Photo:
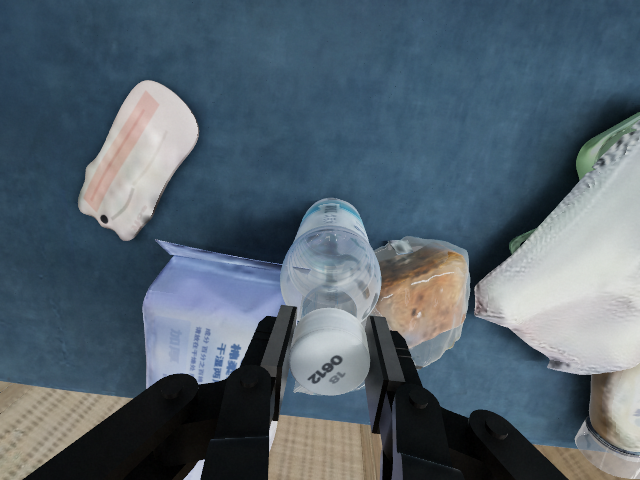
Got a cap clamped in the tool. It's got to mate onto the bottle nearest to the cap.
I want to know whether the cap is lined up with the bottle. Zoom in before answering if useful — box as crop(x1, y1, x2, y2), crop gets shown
crop(270, 280, 390, 400)
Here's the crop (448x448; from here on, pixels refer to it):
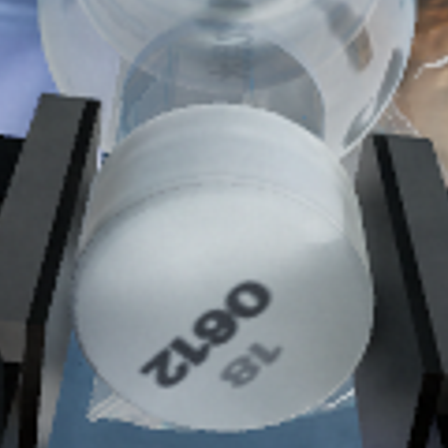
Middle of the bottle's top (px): (219, 184)
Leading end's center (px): (222, 216)
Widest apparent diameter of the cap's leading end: 270 px
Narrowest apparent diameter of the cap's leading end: 226 px
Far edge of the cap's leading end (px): (219, 325)
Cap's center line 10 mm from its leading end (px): (221, 277)
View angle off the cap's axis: 37°
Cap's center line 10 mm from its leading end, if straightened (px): (220, 278)
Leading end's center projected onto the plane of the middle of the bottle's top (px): (222, 201)
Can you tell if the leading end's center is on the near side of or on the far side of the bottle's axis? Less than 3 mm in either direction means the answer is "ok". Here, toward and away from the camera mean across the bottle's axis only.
ok
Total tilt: 1°
